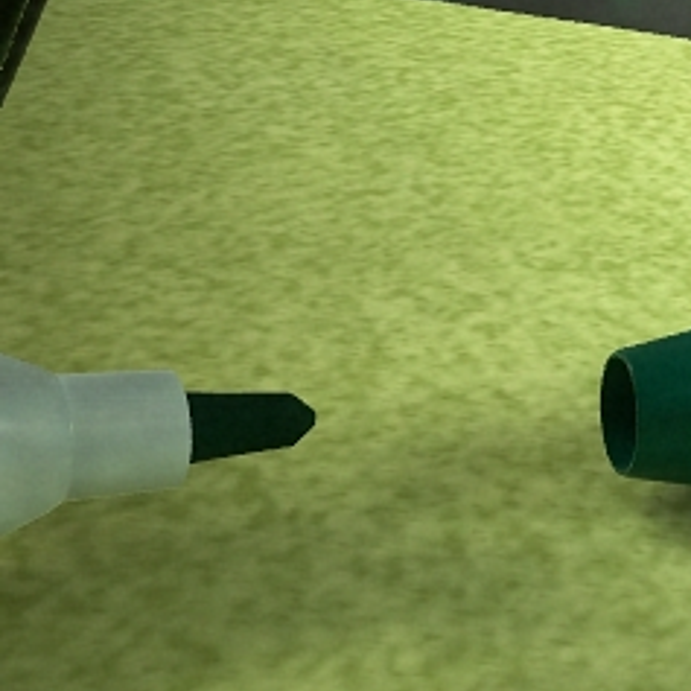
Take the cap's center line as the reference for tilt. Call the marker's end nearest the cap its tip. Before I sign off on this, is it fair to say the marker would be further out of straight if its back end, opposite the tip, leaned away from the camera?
No
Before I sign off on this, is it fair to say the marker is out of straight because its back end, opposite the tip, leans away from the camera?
No
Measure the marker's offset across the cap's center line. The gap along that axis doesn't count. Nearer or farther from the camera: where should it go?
farther
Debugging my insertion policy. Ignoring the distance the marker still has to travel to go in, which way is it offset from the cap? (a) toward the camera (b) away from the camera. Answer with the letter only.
a
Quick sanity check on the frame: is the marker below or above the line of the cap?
Above
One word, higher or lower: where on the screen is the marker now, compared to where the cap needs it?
higher
